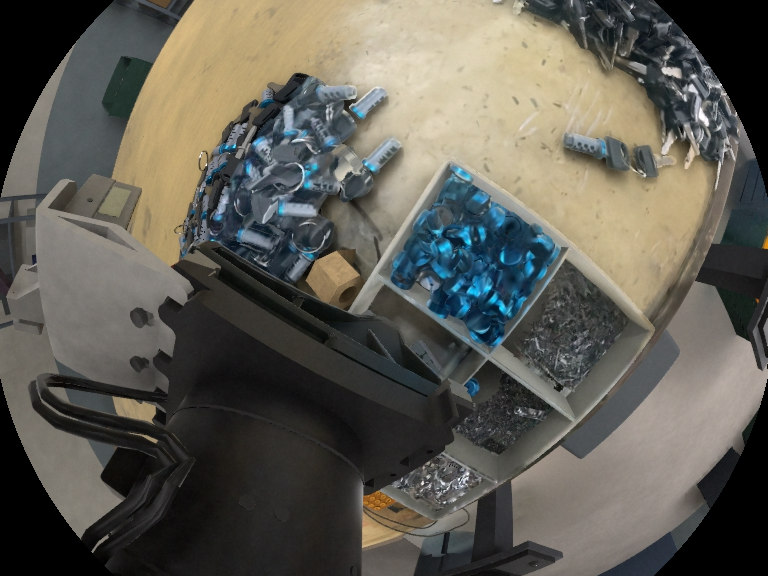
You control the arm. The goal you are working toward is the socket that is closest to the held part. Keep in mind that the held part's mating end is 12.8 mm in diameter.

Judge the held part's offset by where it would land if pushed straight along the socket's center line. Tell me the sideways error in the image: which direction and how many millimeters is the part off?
Left, 1.9 mm

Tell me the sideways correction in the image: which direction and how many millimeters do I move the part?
Right, 1.9 mm

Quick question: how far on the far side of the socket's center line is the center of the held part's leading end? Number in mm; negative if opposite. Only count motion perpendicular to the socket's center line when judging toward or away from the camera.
-2.0

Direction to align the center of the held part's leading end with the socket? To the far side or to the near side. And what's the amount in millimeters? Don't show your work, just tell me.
Far side, 2.0 mm
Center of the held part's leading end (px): (363, 316)
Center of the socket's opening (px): (347, 294)
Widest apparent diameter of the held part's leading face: 18 px
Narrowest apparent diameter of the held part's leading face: 6 px
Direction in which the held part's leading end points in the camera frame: [-0.66, -0.67, 0.35]
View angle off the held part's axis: 70.9°
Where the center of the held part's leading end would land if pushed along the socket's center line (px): (344, 295)
